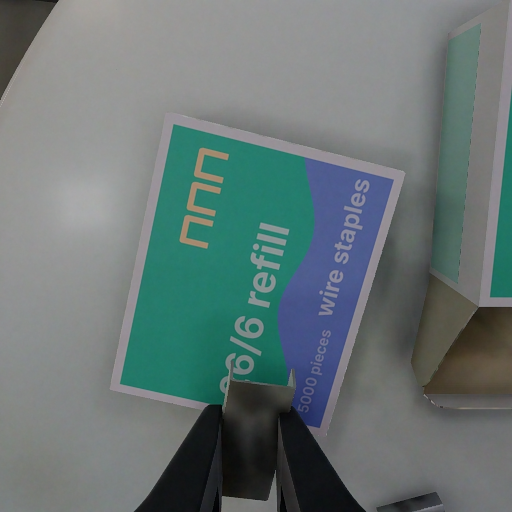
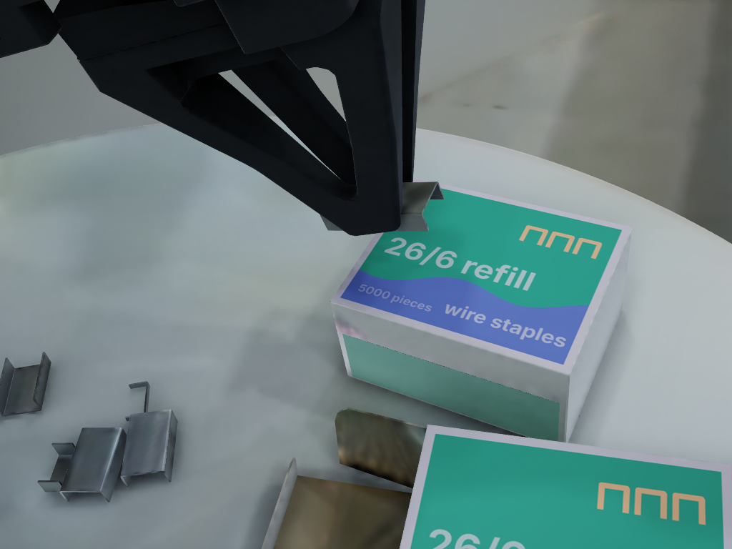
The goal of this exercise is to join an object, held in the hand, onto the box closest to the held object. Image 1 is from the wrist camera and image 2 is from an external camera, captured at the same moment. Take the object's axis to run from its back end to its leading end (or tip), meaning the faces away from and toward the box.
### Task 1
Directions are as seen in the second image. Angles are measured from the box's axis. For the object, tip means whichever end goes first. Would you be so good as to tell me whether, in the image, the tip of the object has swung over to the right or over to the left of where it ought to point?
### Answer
It has swung 13° over to the right.

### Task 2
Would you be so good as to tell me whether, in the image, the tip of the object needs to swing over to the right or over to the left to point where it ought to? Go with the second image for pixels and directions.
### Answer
It needs to swing 13° over to the left.

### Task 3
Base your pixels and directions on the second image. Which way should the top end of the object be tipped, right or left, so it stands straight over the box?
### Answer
It should be tipped right.

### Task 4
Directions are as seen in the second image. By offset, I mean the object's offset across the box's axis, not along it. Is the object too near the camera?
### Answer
No

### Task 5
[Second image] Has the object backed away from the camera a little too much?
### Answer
Yes

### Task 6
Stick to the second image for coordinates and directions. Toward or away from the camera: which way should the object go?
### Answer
Toward the camera

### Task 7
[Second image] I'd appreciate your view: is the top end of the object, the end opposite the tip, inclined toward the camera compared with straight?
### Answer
No

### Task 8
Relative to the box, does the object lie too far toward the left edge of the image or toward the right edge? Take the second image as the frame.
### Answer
It lies too far toward the left edge.

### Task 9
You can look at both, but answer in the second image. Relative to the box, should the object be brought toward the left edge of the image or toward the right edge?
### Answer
It should be brought toward the right edge.

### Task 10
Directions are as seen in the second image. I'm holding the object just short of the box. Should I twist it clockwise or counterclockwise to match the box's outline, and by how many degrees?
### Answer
Clockwise, 5 degrees.
